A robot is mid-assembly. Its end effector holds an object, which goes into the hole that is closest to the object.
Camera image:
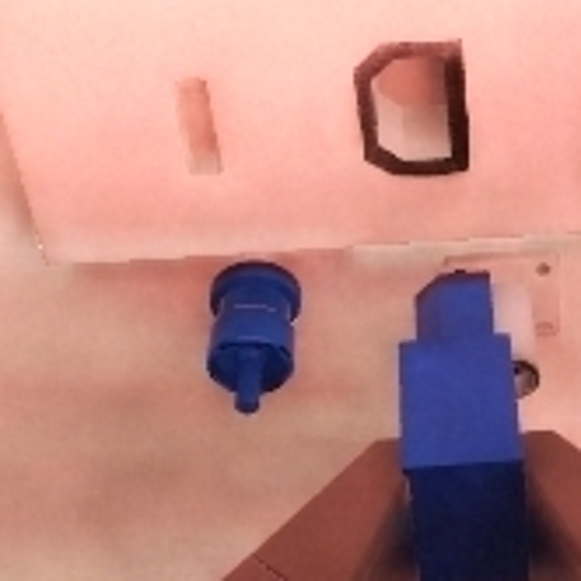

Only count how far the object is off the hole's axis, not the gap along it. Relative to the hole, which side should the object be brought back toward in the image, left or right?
Left
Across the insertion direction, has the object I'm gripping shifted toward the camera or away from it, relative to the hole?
It has shifted away from the camera.
